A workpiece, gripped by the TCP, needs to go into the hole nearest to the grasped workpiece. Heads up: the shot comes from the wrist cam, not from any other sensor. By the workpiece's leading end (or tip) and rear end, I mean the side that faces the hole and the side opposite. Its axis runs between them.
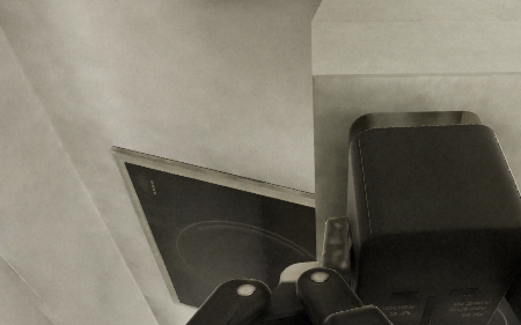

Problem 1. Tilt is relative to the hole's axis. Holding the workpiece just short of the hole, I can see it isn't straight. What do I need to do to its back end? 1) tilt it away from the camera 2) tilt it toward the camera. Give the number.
2

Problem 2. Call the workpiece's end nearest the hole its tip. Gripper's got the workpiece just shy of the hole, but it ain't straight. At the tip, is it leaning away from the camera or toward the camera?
Toward

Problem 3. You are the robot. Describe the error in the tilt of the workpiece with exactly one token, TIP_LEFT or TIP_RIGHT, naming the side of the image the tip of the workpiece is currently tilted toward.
TIP_RIGHT

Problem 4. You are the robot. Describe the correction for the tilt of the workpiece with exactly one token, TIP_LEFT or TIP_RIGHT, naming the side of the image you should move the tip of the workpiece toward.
TIP_LEFT

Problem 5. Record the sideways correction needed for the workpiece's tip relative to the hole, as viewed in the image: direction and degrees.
Left, 2°

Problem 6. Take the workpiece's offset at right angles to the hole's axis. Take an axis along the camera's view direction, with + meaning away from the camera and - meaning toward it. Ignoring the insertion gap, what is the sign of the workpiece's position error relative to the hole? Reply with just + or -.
-
